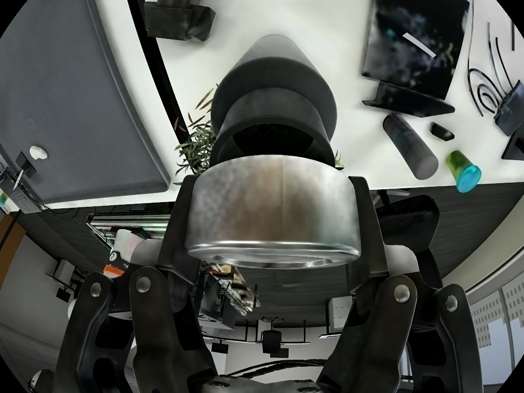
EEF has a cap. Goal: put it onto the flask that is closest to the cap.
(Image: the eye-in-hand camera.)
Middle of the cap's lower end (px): (274, 199)
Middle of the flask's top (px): (271, 174)
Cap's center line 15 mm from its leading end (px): (272, 240)
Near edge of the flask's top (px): (273, 115)
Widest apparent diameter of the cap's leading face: 160 px
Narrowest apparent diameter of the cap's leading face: 70 px
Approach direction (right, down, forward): [0.06, -0.74, 0.67]
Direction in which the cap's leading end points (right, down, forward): [0.05, -0.91, 0.40]
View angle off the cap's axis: 67 degrees
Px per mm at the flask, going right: 2.6
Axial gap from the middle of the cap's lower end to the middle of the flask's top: 10.5 mm
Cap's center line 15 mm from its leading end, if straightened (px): (272, 235)
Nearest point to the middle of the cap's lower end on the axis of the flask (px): (271, 193)
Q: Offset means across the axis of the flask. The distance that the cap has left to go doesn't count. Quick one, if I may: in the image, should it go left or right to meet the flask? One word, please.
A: left
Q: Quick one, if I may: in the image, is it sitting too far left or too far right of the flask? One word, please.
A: right
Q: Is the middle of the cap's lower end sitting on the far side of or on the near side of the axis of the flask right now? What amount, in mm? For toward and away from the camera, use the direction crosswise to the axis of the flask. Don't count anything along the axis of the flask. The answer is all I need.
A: Far side, 3.0 mm
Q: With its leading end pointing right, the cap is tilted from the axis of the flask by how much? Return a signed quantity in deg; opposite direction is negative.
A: 0
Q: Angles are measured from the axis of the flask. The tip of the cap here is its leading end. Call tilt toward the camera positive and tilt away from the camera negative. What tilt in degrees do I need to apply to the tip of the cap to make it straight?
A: -19°
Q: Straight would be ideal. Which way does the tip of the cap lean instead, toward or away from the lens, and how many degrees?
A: Toward the lens, 19°
